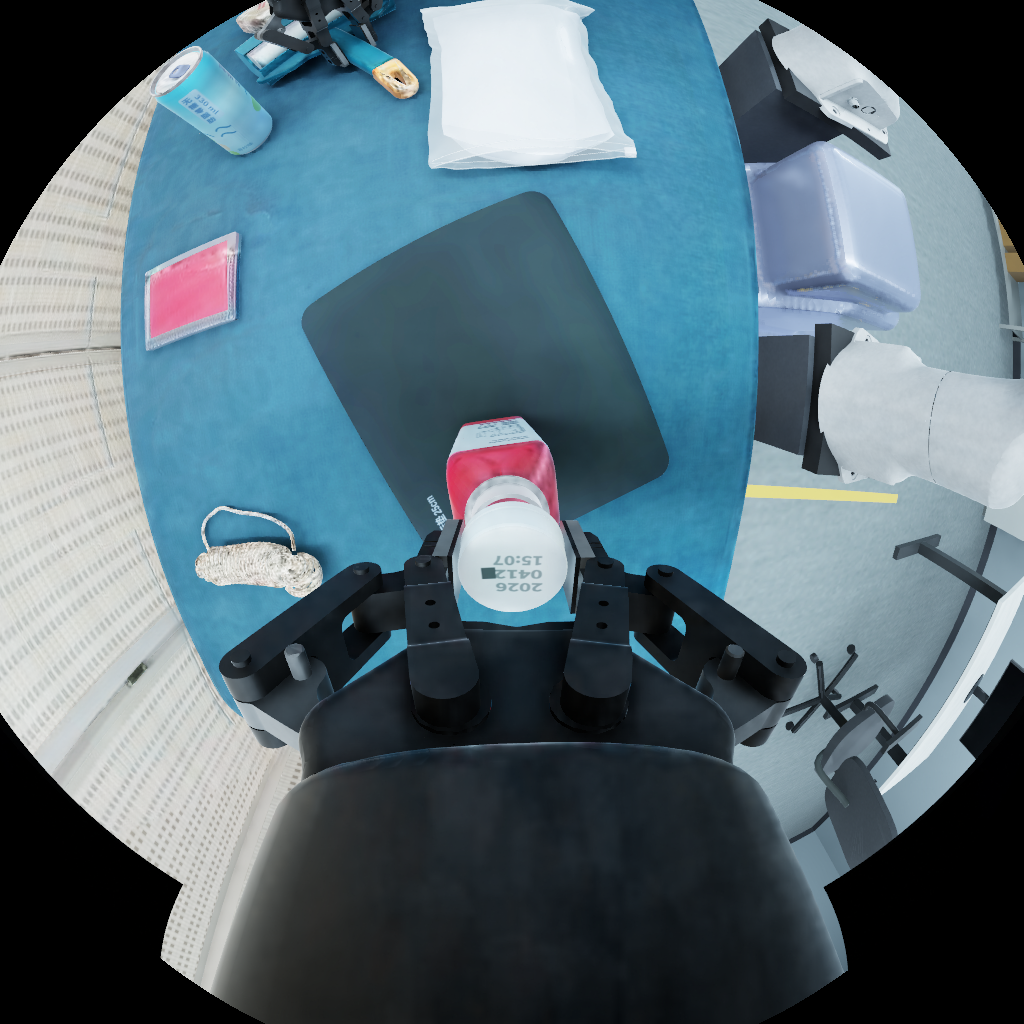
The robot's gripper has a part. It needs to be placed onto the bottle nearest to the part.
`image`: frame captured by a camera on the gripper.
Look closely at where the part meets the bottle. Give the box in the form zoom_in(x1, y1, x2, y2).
zoom_in(390, 450, 580, 640)
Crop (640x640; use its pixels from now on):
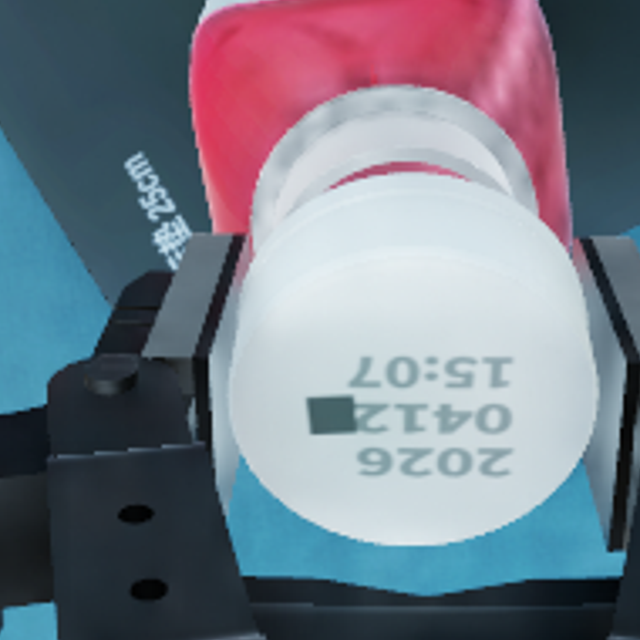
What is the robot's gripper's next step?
Tilt the part's tail end 4° to the right and 8° nearer to the camera, pivoting on its leading end. Then guide it straight on.
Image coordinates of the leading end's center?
(411, 326)
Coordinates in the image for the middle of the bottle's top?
(403, 273)
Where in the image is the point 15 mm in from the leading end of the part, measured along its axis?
(413, 404)
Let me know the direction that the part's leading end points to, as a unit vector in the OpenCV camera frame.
[-0.01, -0.48, 0.88]
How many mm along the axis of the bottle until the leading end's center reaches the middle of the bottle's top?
17 mm
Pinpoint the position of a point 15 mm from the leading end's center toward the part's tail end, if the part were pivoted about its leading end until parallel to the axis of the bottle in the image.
(420, 386)
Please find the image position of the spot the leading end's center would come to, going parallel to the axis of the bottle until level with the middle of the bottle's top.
(402, 270)
